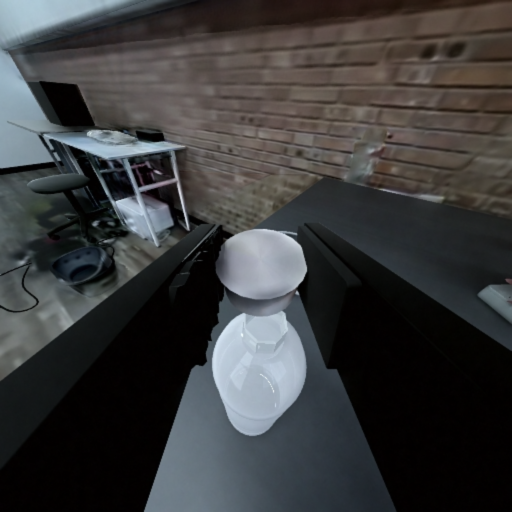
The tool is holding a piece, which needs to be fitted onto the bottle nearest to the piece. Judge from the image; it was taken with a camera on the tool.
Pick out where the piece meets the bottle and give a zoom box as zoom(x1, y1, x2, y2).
zoom(180, 220, 320, 360)
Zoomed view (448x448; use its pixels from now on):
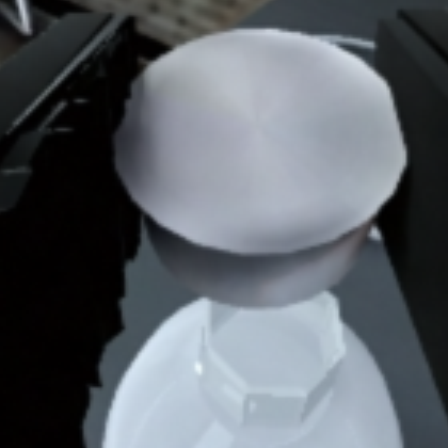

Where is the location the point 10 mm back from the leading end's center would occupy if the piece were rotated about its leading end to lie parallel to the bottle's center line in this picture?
(262, 149)

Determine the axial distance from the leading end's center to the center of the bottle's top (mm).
32.7

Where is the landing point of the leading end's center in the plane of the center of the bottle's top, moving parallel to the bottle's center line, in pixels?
(245, 320)

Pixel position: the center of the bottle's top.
(272, 323)

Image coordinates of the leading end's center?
(257, 200)

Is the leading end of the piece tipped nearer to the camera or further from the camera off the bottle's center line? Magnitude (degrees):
7° further

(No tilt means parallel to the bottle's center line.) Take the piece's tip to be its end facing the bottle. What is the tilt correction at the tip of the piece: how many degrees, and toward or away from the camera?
7° toward the camera

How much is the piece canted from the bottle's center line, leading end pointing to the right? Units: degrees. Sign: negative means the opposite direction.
2

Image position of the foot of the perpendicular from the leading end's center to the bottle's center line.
(292, 203)

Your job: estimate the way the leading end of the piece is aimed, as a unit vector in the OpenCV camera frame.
[0.01, 0.67, 0.74]
